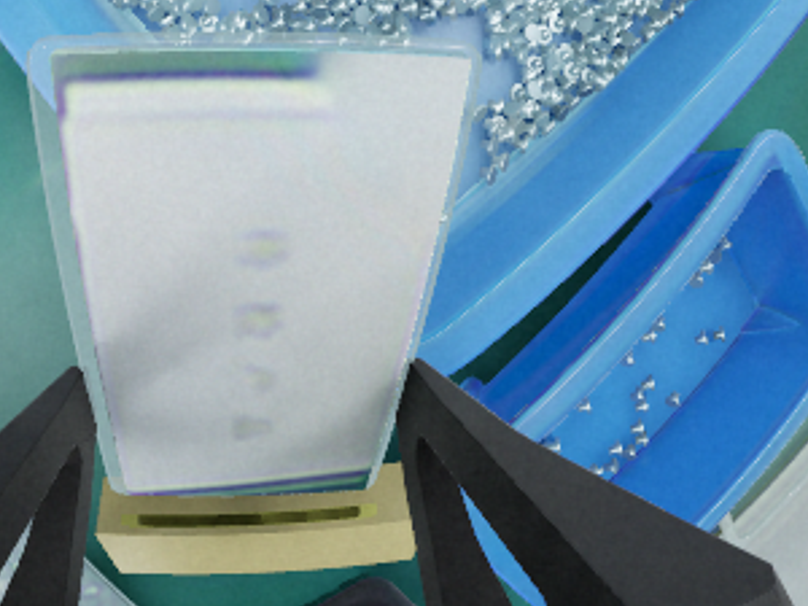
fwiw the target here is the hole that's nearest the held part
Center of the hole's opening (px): [248, 519]
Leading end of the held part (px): [243, 492]
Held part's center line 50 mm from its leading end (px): [249, 339]
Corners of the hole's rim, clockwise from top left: [138, 515], [359, 505], [361, 517], [137, 526]
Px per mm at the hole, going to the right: 3.7
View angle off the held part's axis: 31°
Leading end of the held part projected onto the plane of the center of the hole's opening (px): [250, 541]
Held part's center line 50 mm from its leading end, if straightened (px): [222, 350]
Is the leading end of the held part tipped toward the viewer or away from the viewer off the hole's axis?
Toward
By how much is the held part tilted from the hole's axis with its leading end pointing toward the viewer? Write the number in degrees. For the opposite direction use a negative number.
+2
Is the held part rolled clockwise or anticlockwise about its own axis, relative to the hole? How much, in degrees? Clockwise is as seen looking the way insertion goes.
Anticlockwise, 1°
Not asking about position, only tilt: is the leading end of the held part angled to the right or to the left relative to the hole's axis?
Left
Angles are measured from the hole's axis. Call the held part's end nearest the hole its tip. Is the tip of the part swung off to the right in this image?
No.
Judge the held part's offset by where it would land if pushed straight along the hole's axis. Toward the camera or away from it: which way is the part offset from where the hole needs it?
Toward
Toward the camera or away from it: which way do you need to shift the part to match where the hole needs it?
Away
